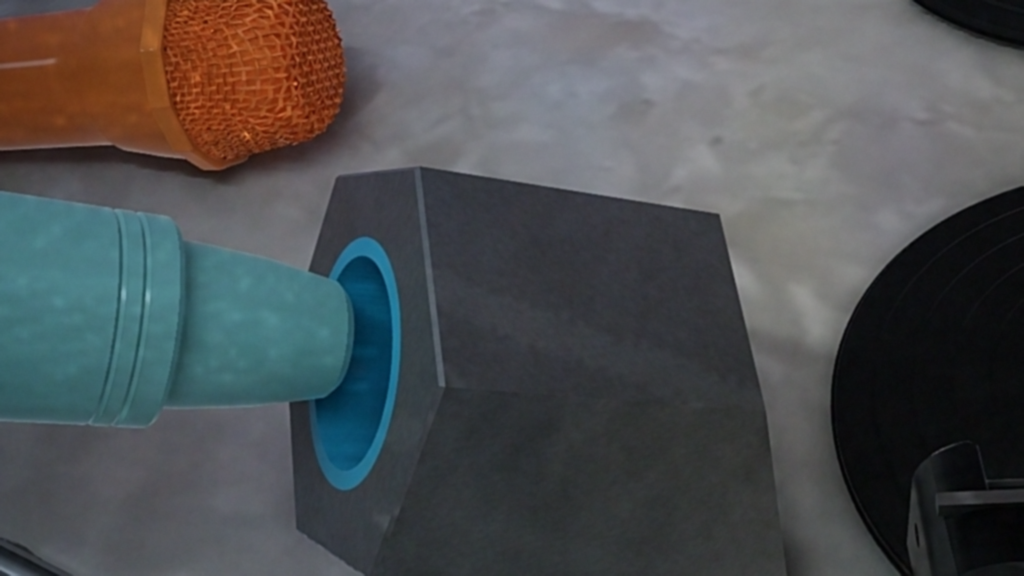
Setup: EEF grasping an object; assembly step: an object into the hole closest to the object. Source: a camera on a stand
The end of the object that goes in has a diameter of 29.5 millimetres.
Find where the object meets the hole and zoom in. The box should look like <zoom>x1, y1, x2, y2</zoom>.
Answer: <zoom>60, 106, 530, 576</zoom>
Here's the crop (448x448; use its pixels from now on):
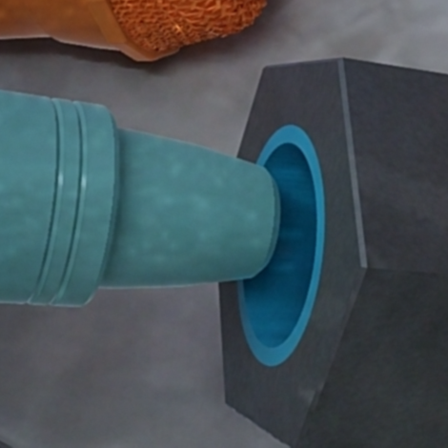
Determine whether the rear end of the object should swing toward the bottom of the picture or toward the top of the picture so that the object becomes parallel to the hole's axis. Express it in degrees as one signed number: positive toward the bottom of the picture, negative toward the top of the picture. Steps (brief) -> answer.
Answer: Leading end at x=263, y=222
30 mm back along its center line: x=66, y=202
If it were straight, that would be at x=66, y=205
The difference has a component of 2.3 px toward the top of the picture
At about 6.96 px/mm, that's 2.3 / 6.96 = 0.3 mm
Its rear end leans asin(0.3 / 30) = 1° that way, so its leading end points toward the bottom of the picture
Final answer: 1
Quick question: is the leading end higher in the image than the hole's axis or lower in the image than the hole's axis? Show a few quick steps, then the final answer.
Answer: Leading end at x=263, y=222, hole at x=277, y=244
Gap along the axis ≈ 1.8 mm
Pushed straight in, it lands at x=274, y=223
Its miss has a component of 20.2 px toward the top of the picture
Scale that way ≈ 6.49 px/mm
Offset = 20.2 / 6.49 = 3.1 mm
Final answer: Higher
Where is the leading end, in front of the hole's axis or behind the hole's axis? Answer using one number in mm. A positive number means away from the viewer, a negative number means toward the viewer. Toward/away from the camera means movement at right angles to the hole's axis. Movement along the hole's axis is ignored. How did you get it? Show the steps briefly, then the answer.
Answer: Leading end at x=263, y=222, hole at x=277, y=244
Gap along the axis ≈ 1.8 mm
Pushed straight in, it lands at x=274, y=223
Its miss has a component of 4.9 px away from the viewer
Scale that way ≈ 2.25 px/mm
Offset = 4.9 / 2.25 = 2.2 mm
Final answer: 2.2
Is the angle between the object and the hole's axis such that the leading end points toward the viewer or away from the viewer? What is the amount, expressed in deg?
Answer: 0 degrees
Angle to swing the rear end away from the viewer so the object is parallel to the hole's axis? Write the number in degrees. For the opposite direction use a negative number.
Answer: 0
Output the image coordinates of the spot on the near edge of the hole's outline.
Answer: x=315, y=248
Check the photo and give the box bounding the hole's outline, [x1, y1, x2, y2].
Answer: [242, 142, 317, 347]
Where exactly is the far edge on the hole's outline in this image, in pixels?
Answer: x=244, y=240
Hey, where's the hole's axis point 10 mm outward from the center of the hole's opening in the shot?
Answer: x=214, y=239
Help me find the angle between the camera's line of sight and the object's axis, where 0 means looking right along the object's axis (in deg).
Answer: 70 degrees
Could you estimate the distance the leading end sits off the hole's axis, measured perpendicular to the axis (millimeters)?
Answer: 3.8 mm
